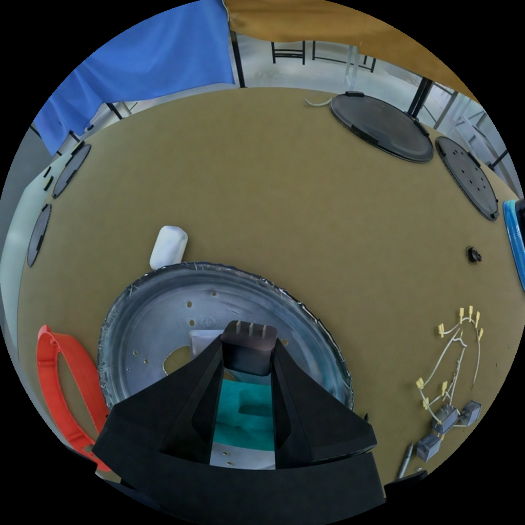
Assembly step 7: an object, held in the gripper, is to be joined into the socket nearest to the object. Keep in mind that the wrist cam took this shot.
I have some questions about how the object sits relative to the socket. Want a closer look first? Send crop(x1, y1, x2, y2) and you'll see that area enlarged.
crop(130, 270, 310, 450)
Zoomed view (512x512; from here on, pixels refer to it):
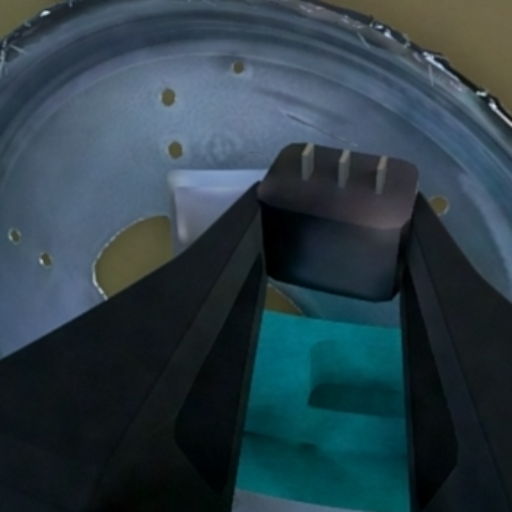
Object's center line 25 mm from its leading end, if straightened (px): (341, 151)
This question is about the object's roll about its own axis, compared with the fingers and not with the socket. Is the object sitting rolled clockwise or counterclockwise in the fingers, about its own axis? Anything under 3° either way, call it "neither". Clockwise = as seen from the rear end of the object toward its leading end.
Clockwise
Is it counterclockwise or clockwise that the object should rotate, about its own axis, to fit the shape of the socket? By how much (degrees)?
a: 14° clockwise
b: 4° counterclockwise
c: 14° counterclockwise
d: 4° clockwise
b
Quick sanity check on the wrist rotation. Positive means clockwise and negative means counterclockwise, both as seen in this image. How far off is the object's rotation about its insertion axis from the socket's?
4°
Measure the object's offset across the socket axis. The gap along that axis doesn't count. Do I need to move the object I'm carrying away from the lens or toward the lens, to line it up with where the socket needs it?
I need to move it toward the lens.
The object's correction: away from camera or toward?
Toward the camera.
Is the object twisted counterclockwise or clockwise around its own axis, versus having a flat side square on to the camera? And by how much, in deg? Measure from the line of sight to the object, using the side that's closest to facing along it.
Clockwise, 13°
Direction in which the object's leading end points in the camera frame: [-0.06, 0.95, 0.29]
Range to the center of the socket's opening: 12.7 cm
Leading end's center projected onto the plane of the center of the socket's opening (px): (335, 347)
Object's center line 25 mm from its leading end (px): (341, 166)
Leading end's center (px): (338, 256)
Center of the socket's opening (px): (371, 377)
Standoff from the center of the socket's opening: 27.5 mm
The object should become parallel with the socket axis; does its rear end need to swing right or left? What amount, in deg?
Left, 1°
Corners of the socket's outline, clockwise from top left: (313, 337), (440, 350), (439, 420), (291, 403)
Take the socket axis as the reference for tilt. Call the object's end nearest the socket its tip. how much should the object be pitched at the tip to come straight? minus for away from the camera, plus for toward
+13°
